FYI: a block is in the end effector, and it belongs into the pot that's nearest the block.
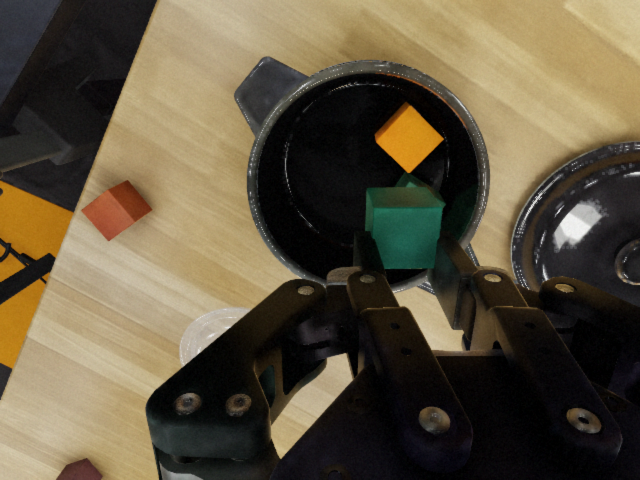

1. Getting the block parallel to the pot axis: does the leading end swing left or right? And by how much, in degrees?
Right, 5 degrees
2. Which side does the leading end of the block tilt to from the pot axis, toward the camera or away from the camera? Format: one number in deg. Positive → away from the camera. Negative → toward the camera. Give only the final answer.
-3
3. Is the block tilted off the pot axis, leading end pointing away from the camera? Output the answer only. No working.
No
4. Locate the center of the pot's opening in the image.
[365, 192]
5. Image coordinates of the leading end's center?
[394, 215]
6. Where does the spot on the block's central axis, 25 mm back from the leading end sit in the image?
[405, 239]
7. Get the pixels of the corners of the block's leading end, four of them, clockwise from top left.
[366, 187], [427, 186], [421, 241], [364, 242]
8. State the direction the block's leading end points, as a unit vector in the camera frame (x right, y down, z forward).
[0.00, -0.41, 0.91]
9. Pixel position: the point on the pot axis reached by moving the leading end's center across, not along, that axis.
[366, 215]
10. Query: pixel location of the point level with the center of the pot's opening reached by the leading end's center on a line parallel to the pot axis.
[389, 192]
